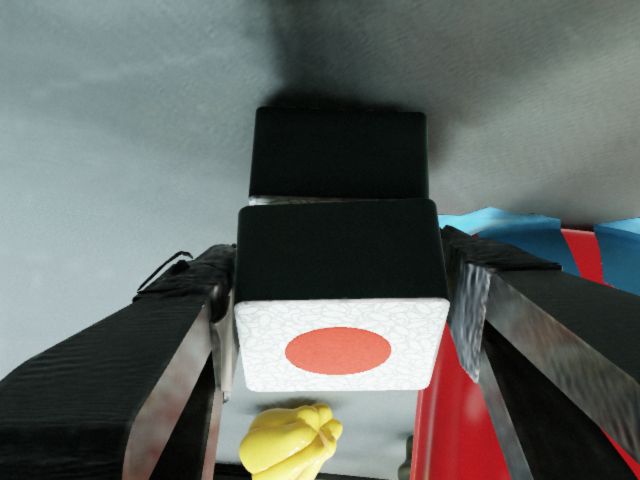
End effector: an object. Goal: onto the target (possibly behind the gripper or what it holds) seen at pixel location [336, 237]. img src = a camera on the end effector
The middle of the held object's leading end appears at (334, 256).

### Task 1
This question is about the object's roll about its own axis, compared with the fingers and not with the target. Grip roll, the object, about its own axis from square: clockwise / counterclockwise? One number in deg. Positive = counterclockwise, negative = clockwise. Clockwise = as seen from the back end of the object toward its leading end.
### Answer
0
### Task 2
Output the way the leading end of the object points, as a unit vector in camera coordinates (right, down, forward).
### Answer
[-0.04, -0.82, 0.57]
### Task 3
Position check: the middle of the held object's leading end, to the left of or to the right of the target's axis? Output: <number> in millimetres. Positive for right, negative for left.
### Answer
-0.2
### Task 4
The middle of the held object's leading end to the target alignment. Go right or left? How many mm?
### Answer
right, 0.2 mm
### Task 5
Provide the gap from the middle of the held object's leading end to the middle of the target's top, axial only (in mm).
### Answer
9.9 mm
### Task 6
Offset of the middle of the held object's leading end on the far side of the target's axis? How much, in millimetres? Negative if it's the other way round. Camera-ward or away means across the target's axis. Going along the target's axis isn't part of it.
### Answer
-12.5
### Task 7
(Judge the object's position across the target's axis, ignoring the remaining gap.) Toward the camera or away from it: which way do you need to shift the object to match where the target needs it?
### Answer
Away
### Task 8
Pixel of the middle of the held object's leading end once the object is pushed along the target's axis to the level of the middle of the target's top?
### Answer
(335, 212)
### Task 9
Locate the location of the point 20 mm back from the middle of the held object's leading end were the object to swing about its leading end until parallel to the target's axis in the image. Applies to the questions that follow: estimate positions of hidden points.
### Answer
(331, 353)
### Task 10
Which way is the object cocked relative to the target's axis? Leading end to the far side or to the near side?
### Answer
far side
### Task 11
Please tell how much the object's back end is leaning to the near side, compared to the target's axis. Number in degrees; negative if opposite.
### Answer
11
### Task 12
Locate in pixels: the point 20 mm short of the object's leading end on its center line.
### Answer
(339, 345)
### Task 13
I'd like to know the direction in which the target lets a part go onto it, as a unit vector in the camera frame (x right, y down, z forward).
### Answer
[0.04, -0.91, 0.41]
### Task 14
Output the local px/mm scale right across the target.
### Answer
4.5
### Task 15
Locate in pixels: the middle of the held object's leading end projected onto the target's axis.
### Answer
(334, 278)
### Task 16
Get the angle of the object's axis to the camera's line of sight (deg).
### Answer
56 degrees
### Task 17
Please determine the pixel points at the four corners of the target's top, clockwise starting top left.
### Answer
(246, 195), (431, 202), (408, 271), (258, 265)
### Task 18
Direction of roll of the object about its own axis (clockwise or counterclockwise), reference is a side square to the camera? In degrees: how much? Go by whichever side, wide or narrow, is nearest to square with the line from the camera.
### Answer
clockwise, 3 degrees
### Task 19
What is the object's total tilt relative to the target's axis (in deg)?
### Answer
12 degrees
